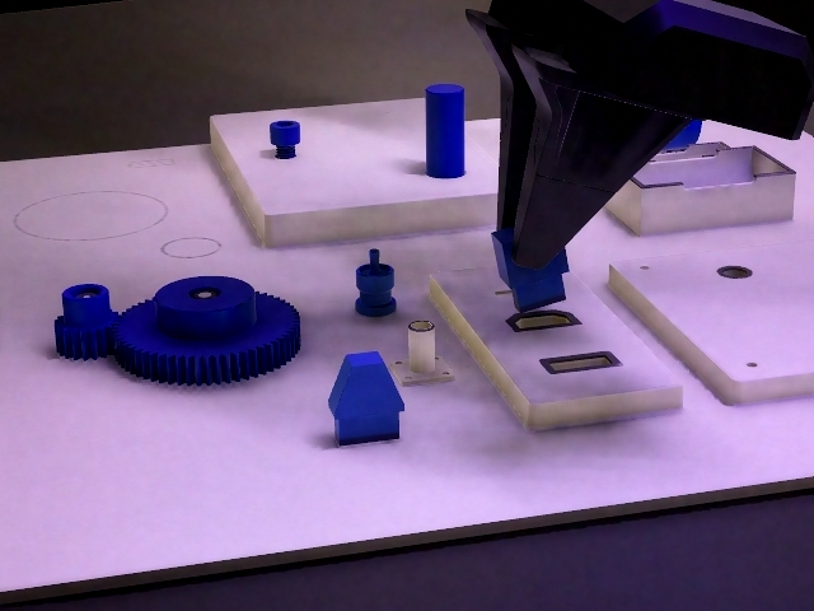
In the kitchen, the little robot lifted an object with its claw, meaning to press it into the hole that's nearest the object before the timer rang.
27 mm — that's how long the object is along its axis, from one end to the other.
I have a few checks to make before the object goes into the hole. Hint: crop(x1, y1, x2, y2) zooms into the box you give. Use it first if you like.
crop(480, 220, 610, 350)
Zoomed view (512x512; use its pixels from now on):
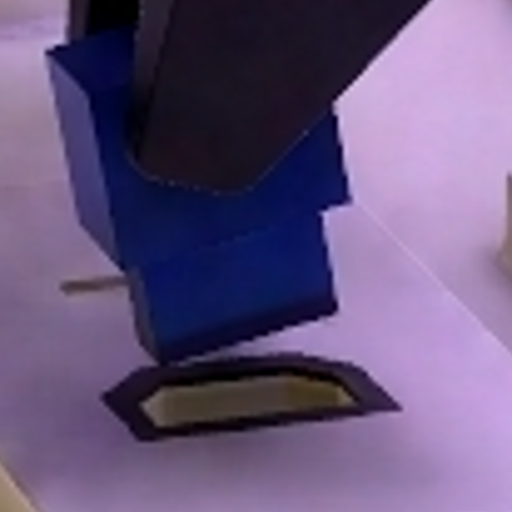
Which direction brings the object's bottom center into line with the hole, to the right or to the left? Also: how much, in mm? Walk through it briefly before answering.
Bottom at (235, 324), hole at (242, 393)
Gap along the axis ≈ 6.5 mm
Pushed straight in, it lands at (234, 395)
Its miss has a component of 8.5 px to the left
Scale that way ≈ 11.71 px/mm
Offset = 8.5 / 11.71 = 0.7 mm
Answer: Right, 0.7 mm
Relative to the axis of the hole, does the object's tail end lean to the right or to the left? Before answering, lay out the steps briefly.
Bottom at (235, 324)
10 mm back along its center line: (215, 217)
If it were straight, that would be at (236, 213)
The difference has a component of 21.1 px to the left
At about 11.84 px/mm, that's 21.1 / 11.84 = 1.8 mm
Its tail end leans asin(1.8 / 10) = 10° that way, so its bottom points to the right
Answer: Left
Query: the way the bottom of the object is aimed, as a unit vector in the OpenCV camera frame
[0.20, 0.89, 0.41]
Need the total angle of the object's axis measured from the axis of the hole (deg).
11 degrees
